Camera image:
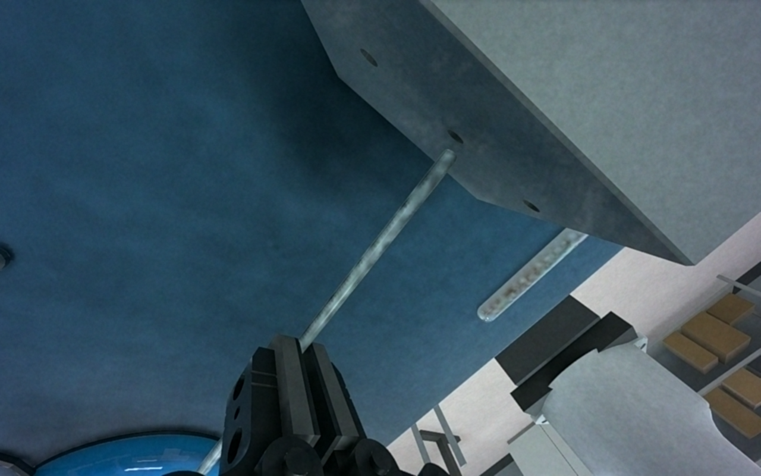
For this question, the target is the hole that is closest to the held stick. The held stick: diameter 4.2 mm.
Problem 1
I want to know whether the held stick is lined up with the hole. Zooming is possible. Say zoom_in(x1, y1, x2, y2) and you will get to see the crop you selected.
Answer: zoom_in(350, 100, 500, 250)
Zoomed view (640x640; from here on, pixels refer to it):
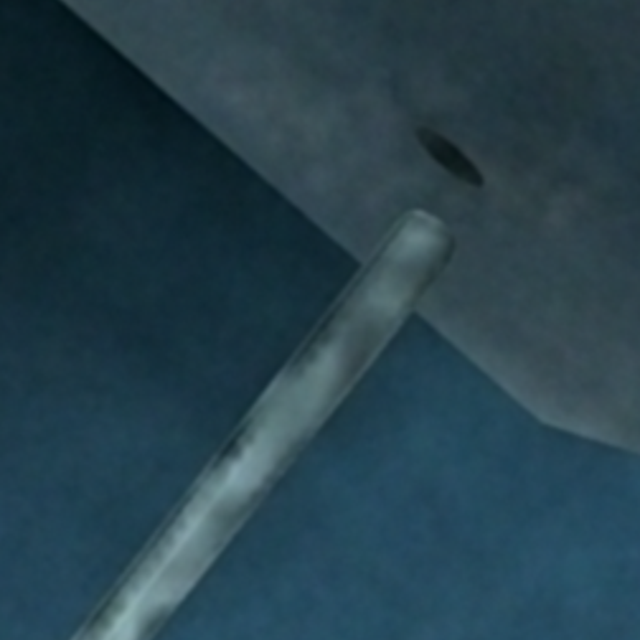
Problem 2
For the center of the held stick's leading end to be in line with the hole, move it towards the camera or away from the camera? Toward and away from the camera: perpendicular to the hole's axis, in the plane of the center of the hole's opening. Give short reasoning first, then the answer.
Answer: Leading end at (438, 223), hole at (448, 156)
Gap along the axis ≈ 2.8 mm
Pushed straight in, it lands at (468, 187)
Its miss has a component of 11.0 px away from the camera
Scale that way ≈ 4.18 px/mm
Offset = 11.0 / 4.18 = 2.6 mm
Answer: towards
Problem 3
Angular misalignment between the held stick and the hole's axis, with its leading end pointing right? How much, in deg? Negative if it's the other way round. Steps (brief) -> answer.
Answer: Leading end at (438, 223)
20 mm back along its center line: (243, 471)
If it were straight, that would be at (234, 465)
The difference has a component of 10.4 px right
At about 14.78 px/mm, that's 10.4 / 14.78 = 0.7 mm
Its tail end leans asin(0.7 / 20) = 2° that way, so its leading end points left
Answer: -2
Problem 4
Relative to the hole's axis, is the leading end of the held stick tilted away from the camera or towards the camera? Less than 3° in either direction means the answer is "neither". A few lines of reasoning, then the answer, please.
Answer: If it were straight, the held stick would be seen about 79° from end-on
It's seen about 79° from end-on
Its tail end leans 79 - 79 = 0°
Answer: neither
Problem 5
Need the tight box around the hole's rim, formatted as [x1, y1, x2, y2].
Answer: [413, 125, 483, 186]
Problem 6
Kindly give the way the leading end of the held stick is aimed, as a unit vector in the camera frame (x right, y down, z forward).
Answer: [0.60, -0.77, -0.21]
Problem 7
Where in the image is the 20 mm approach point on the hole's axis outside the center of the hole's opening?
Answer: (235, 412)
